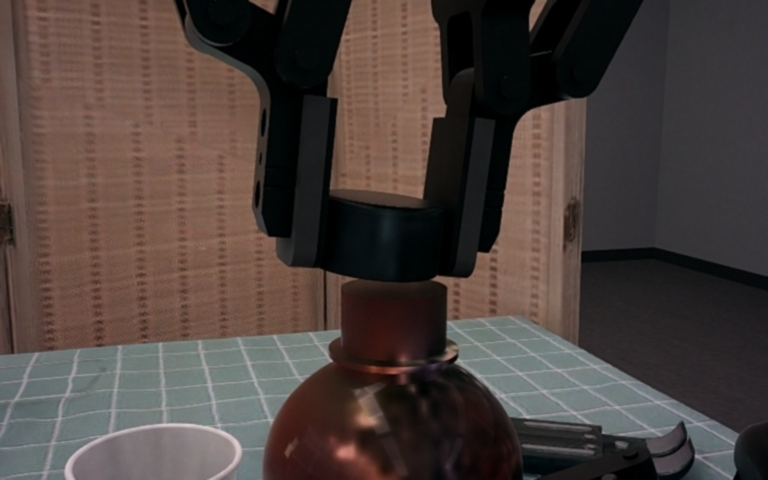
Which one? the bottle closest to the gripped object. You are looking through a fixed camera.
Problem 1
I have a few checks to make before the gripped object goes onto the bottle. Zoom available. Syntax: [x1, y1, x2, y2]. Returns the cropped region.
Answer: [230, 90, 500, 360]
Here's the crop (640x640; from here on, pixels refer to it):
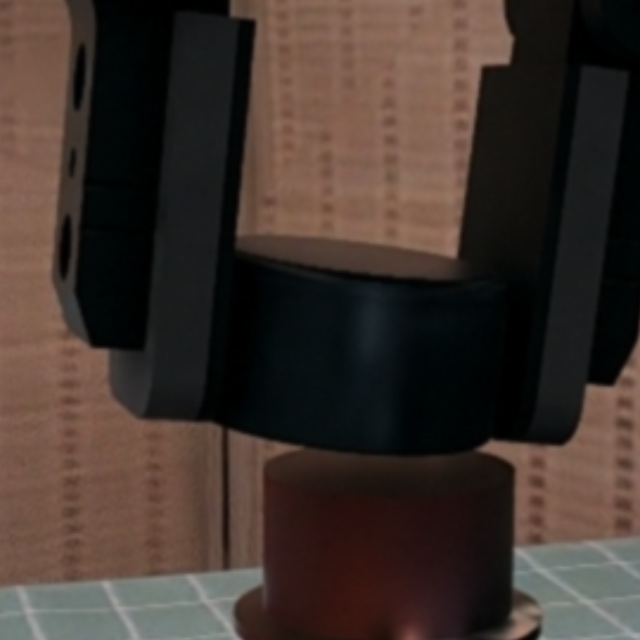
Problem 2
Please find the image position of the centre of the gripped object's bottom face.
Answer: [338, 418]
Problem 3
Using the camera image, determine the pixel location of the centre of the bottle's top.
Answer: [389, 467]
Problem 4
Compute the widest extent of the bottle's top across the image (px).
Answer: 252
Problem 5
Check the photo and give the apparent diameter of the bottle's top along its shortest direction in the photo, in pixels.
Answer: 55
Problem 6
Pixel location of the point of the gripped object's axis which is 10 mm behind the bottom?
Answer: [350, 320]
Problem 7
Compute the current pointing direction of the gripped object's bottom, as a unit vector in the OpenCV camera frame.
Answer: [-0.12, 0.98, 0.17]
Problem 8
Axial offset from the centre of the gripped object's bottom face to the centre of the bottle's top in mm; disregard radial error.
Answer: 4.4 mm
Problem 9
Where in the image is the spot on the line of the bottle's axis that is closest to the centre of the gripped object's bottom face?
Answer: [389, 423]
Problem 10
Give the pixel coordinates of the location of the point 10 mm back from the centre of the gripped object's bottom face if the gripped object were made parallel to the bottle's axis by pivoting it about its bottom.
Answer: [339, 319]
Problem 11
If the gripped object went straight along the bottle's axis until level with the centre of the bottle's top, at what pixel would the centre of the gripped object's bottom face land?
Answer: [338, 462]
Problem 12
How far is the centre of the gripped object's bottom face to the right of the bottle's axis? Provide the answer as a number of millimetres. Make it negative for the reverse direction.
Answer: -5.1
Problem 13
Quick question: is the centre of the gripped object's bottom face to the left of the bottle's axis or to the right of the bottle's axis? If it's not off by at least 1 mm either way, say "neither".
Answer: left
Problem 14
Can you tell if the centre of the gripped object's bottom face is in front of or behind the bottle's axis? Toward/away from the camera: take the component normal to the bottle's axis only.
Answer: behind
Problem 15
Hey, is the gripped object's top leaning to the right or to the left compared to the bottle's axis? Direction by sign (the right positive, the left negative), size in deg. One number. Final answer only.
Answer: 6
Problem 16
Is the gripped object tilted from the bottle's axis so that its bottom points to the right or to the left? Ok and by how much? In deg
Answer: 6° left
